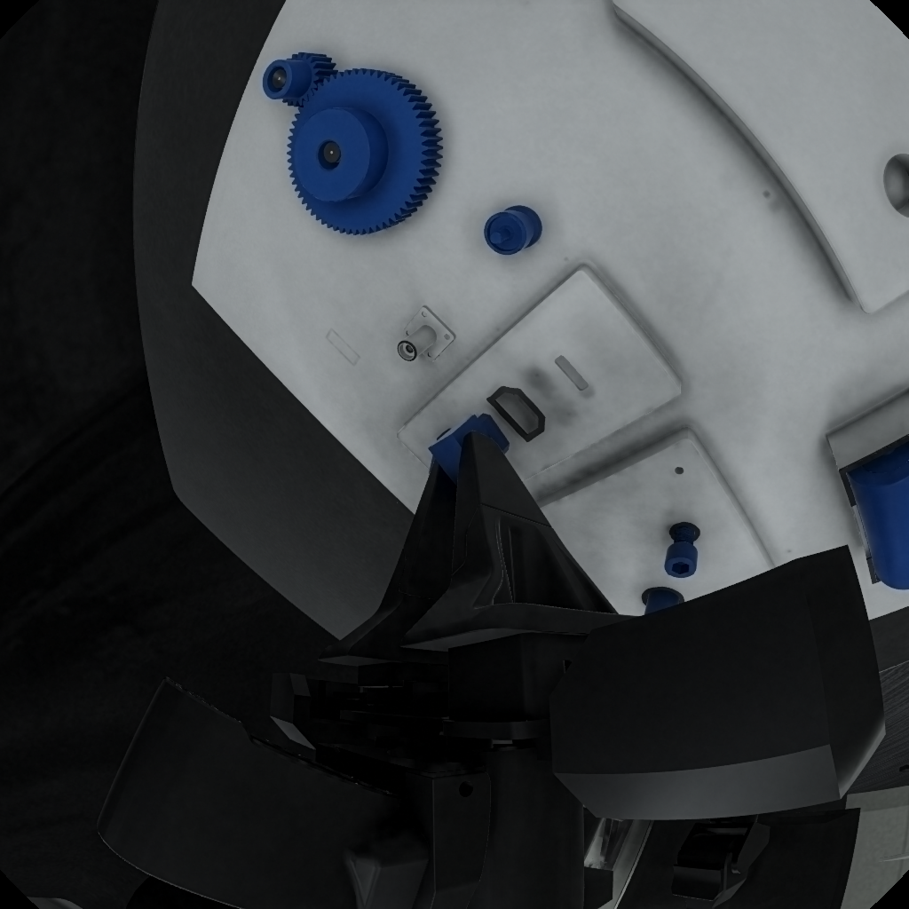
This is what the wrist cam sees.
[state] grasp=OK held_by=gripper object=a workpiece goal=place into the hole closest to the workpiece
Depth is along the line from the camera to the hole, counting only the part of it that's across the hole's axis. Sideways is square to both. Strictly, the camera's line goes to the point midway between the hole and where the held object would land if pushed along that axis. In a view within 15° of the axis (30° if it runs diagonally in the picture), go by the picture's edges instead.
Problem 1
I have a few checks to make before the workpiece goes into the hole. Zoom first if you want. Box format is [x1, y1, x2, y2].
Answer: [430, 340, 590, 500]
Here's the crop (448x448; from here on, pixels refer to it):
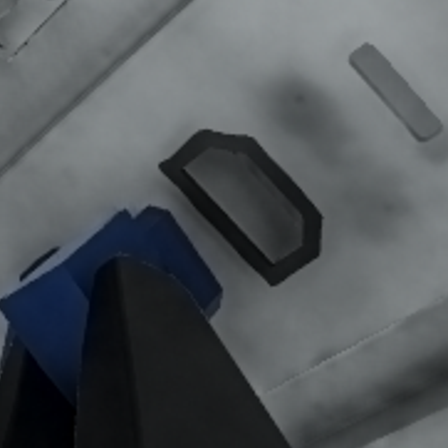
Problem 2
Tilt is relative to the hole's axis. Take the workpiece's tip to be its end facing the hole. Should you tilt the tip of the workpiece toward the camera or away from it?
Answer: toward
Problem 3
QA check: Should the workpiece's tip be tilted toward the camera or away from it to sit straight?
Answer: The tip should be tilted 8° toward the camera.
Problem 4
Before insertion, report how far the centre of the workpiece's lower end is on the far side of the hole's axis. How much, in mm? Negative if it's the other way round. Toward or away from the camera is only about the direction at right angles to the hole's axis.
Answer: 8.7
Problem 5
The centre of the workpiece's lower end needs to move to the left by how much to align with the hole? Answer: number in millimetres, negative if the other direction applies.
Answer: -3.9
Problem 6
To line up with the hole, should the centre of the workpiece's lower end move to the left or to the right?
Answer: right
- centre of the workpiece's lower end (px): (175, 262)
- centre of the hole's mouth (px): (250, 202)
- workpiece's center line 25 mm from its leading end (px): (86, 351)
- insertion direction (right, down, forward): [0.45, -0.59, 0.67]
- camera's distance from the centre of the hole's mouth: 15.8 cm
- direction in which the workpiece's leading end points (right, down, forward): [0.48, -0.45, 0.75]
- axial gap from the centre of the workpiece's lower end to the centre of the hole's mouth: 8.5 mm
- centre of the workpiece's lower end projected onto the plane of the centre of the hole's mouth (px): (198, 227)
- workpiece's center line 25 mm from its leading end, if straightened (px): (92, 380)
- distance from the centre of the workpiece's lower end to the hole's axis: 9.5 mm
